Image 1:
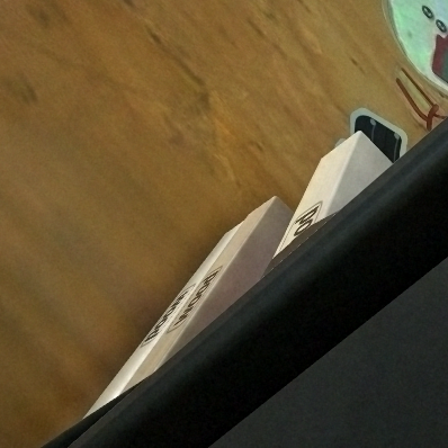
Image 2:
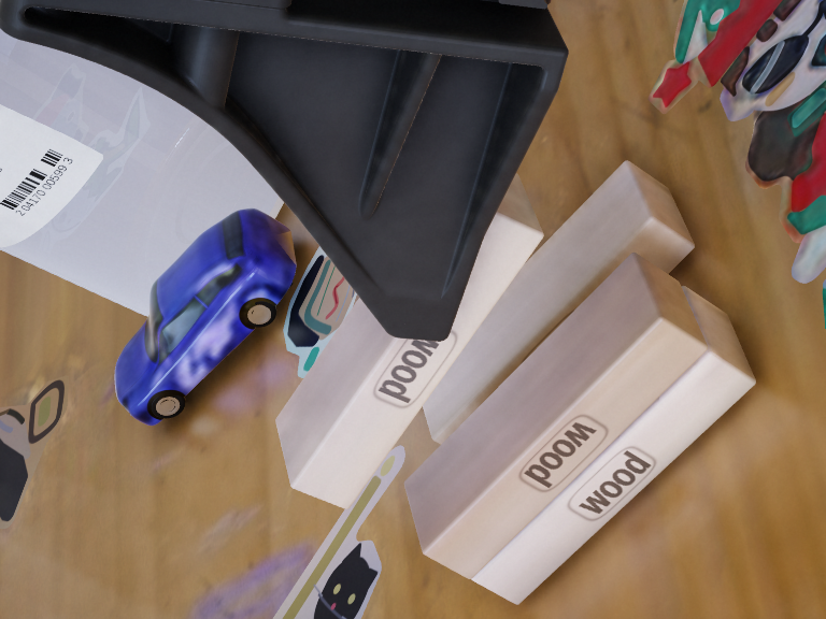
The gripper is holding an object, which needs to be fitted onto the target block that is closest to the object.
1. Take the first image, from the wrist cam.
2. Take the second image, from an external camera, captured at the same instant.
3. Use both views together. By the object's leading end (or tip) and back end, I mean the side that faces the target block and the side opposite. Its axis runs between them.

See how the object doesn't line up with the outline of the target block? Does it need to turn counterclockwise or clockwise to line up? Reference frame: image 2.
clockwise

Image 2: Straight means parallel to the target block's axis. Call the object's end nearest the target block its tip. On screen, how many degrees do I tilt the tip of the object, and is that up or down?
7°, down

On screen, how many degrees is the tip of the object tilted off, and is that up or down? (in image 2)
7°, up

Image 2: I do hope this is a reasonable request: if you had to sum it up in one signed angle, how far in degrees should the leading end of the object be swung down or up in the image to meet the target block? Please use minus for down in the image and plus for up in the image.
-7°

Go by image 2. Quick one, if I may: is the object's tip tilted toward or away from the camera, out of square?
Toward

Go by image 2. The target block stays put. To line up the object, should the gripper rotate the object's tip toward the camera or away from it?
Rotate the tip 4° away from the camera.

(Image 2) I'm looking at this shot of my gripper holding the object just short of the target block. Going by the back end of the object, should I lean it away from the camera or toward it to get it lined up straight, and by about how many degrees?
Toward the camera, 4°
